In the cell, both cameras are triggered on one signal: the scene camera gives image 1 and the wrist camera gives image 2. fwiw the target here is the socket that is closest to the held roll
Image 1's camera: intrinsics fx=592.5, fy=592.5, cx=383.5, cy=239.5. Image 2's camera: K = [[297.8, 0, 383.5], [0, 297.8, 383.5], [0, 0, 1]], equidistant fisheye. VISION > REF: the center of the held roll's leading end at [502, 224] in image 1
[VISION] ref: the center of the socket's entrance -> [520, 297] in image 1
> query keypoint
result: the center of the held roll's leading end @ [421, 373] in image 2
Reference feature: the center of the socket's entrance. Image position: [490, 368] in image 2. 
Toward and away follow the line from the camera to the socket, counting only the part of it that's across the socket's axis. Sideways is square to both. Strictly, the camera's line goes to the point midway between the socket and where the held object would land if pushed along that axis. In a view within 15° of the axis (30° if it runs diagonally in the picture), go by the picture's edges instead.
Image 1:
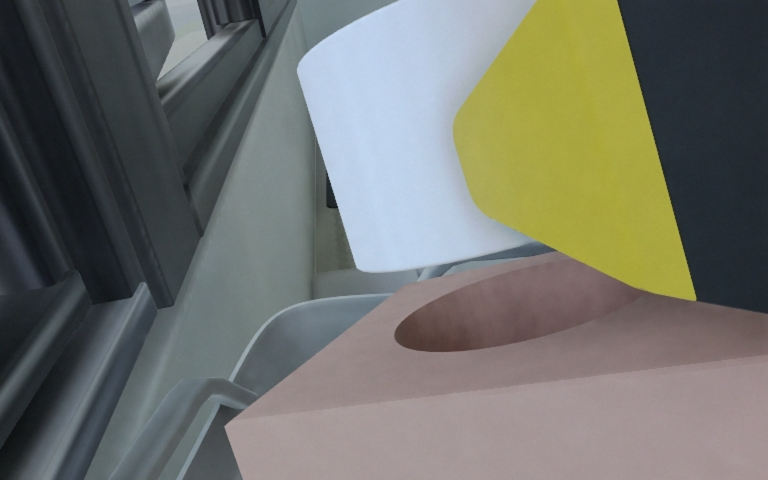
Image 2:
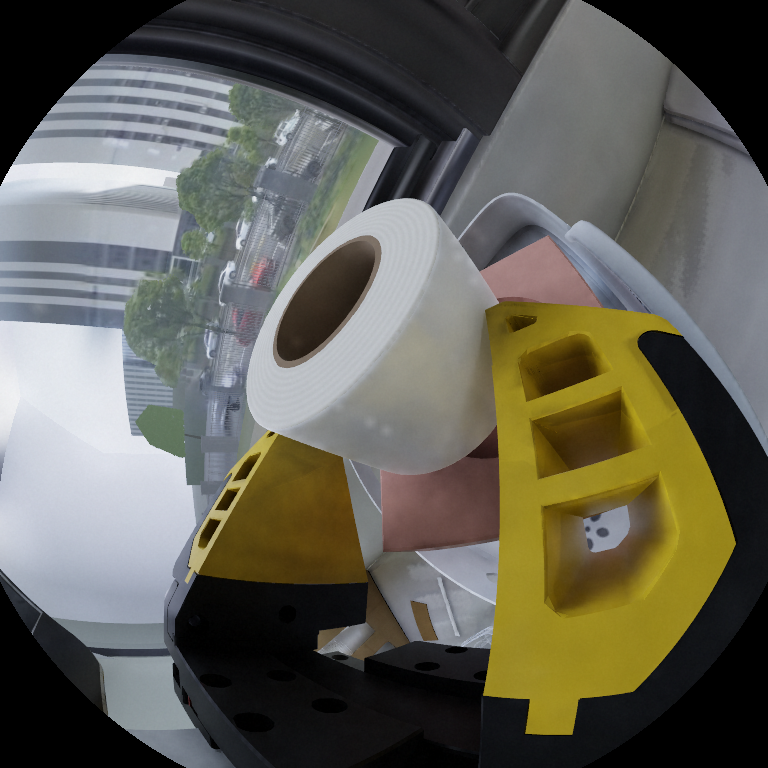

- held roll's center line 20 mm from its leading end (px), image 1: [477, 132]
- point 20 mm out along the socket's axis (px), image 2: [466, 338]
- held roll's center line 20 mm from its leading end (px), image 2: [380, 342]
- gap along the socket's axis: 20.8 mm
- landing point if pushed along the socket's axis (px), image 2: [452, 398]
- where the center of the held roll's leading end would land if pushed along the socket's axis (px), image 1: [529, 317]
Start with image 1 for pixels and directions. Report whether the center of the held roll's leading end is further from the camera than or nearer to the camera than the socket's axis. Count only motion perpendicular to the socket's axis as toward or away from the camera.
nearer
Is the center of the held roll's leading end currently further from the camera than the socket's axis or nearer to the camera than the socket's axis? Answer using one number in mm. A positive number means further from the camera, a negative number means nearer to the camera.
-17.9
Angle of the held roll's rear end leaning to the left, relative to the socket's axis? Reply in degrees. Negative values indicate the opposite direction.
-1
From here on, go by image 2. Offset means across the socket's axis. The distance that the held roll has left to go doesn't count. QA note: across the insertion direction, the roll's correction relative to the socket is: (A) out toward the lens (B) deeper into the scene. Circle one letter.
A
